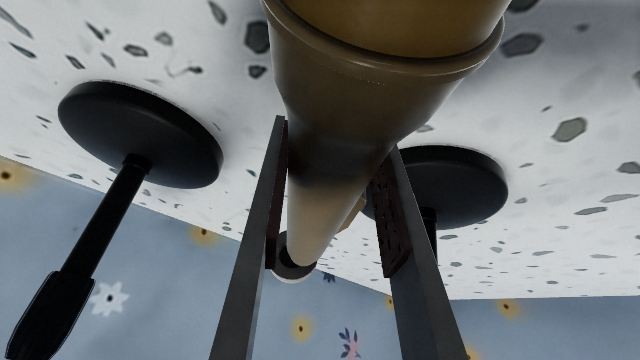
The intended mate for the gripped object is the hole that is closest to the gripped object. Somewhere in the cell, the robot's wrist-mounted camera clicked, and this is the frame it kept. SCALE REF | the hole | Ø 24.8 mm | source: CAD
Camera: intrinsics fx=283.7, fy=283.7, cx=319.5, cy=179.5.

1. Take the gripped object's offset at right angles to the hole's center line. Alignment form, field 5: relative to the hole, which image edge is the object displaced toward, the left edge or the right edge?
Right edge

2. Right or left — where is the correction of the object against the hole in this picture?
Left

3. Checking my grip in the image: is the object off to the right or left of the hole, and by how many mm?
Right, 8.8 mm

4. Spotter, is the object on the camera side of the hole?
Yes

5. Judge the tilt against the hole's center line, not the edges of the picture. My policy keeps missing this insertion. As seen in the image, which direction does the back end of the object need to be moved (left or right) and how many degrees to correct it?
Left, 4 degrees

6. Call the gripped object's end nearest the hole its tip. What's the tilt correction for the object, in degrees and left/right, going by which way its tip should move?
4° right

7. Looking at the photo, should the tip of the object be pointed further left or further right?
It should be pointed further right.
